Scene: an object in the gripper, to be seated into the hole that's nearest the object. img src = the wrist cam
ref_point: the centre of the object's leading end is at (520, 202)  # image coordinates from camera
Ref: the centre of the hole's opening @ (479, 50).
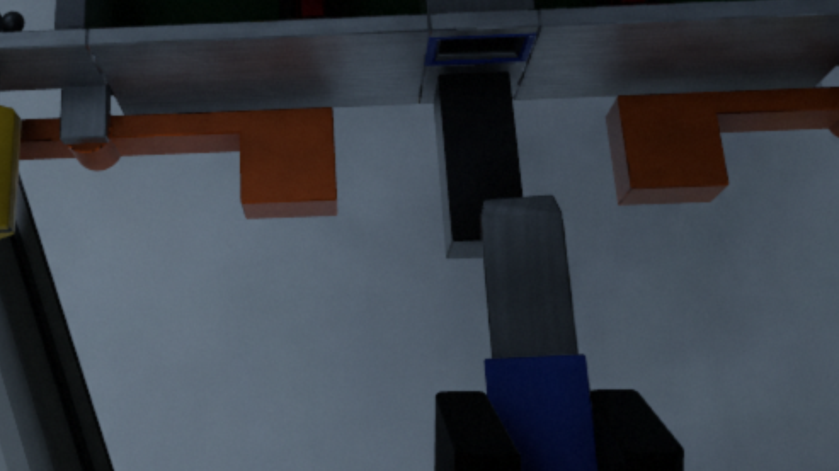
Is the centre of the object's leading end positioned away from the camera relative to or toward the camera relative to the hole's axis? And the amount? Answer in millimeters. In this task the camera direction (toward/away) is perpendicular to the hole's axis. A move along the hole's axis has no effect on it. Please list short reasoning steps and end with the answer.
Leading end at (520, 202), hole at (479, 50)
Gap along the axis ≈ 25.3 mm
Pushed straight in, it lands at (504, 44)
Its miss has a component of 4.0 px toward the camera
Scale that way ≈ 2.08 px/mm
Offset = 4.0 / 2.08 = 1.9 mm
Final answer: 1.9 mm toward

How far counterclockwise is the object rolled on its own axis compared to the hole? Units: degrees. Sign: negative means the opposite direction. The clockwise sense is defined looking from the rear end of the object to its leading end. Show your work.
Across its leading end, its midline runs from (483, 204) to (557, 199)
Matched to the hole, that would run from (483, 203) to (557, 201)
So it's rolled about 10° counterclockwise
Final answer: +10

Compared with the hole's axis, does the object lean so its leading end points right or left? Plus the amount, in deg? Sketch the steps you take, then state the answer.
Leading end at (520, 202)
30 mm back along its center line: (541, 413)
If it were straight, that would be at (542, 413)
The difference has a component of 0.3 px left
At about 7.2 px/mm, that's 0.3 / 7.2 = 0.0 mm
Its rear end leans asin(0.0 / 30) = 0° that way
Final answer: 0°

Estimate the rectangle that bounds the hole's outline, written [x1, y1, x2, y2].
[437, 37, 524, 62]

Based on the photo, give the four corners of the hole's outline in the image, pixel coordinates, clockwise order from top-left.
(440, 40), (524, 37), (517, 59), (437, 62)
